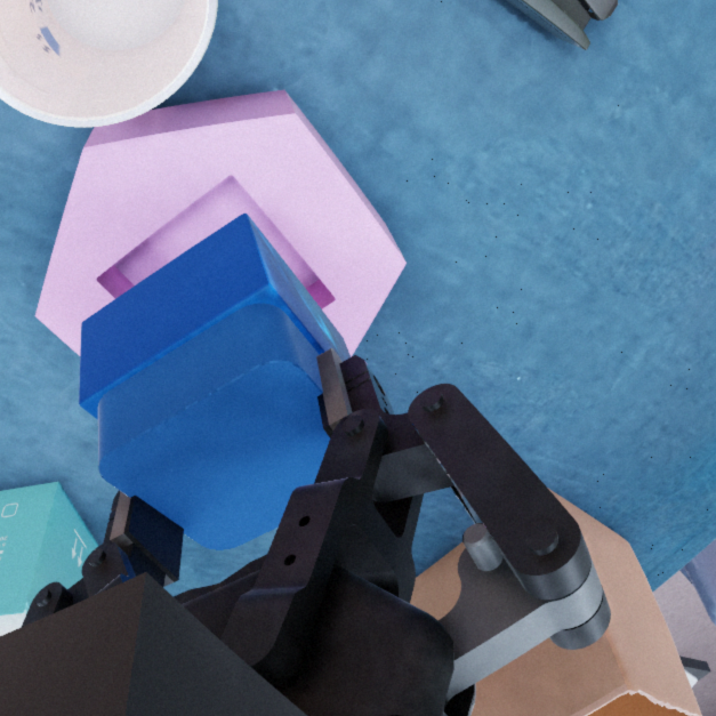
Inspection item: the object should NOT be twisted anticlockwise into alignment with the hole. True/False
False
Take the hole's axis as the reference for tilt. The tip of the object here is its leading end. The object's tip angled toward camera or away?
toward
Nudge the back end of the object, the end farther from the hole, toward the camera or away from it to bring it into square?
Toward the camera
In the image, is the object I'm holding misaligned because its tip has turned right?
No
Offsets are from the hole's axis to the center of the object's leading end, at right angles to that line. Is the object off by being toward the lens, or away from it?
Toward the lens, 12 mm.
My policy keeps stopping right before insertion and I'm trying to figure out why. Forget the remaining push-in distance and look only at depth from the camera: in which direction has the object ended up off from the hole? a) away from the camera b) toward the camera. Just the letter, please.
b
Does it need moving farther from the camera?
Yes.
